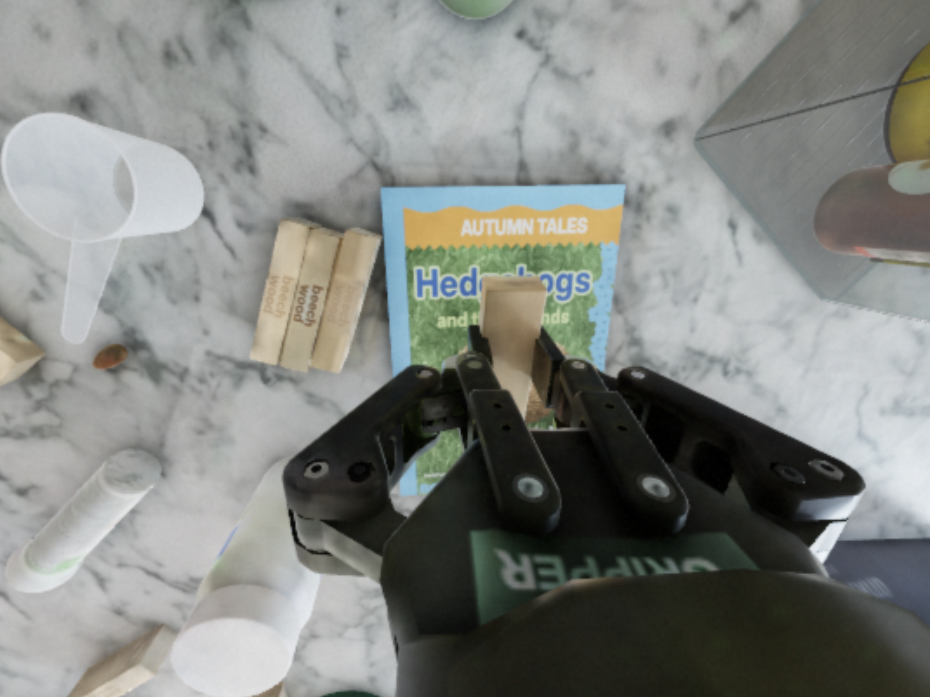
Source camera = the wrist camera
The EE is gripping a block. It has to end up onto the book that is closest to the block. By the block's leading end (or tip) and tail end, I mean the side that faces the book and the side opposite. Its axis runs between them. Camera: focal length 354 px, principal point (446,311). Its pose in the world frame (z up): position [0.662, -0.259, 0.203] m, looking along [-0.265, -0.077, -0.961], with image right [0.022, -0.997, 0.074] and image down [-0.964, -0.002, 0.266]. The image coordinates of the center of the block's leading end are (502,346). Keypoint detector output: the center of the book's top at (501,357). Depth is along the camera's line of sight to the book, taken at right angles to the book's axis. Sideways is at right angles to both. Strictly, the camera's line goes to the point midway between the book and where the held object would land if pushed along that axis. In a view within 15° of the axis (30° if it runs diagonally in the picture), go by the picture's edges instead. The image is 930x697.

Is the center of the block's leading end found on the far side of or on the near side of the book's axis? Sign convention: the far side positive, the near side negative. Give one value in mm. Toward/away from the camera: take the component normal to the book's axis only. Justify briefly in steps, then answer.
Leading end at (502,346), book at (501,357)
Gap along the axis ≈ 34.6 mm
Pushed straight on, it lands at (488,324)
Its miss has a component of 34.2 px to the near side
Scale that way ≈ 1.56 px/mm
Offset = 34.2 / 1.56 = 21.9 mm
=> -21.9

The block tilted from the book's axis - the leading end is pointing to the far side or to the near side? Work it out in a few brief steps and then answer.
Leading end at (502,346)
10 mm back along its center line: (505,358)
If it were straight, that would be at (506,354)
The difference has a component of 3.2 px to the far side
At about 1.96 px/mm, that's 3.2 / 1.96 = 1.6 mm
Its tail end leans asin(1.6 / 10) = 9° that way, so its leading end points to the near side
=> near side

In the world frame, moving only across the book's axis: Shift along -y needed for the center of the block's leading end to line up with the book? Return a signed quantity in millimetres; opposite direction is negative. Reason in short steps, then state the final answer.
Move right ≈ -3.3 mm, along [0.53, -0.85, 0.00]
Move to the far side ≈ 21.9 mm, along [-0.85, -0.53, 0.00]
y: -3.3 × -0.85 + 21.9 × -0.53 = -8.8 mm
=> 8.8

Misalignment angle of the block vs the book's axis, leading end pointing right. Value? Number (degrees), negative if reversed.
10

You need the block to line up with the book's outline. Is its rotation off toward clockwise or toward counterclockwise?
It's off toward clockwise.

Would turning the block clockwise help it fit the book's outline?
No.

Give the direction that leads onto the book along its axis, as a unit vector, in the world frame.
[0.00, 0.00, -1.00]

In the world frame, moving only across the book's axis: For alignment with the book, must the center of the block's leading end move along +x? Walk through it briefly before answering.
Move right ≈ -3.3 mm, along [0.53, -0.85, 0.00]
Move to the far side ≈ 21.9 mm, along [-0.85, -0.53, 0.00]
x: -3.3 × 0.53 + 21.9 × -0.85 = -20.4 mm
=> no

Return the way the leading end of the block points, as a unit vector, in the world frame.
[0.23, -0.06, -0.97]

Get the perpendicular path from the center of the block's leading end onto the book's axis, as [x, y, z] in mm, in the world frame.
[-20.4, -8.8, 0.0]

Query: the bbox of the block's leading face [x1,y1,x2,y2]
[471, 274, 539, 404]

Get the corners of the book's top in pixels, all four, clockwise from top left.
(379,187), (626,183), (592,484), (399,498)

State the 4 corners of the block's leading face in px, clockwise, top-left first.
(482,274), (539,275), (517,404), (471,403)

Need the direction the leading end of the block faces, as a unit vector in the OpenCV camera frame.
[-0.01, -0.48, 0.88]
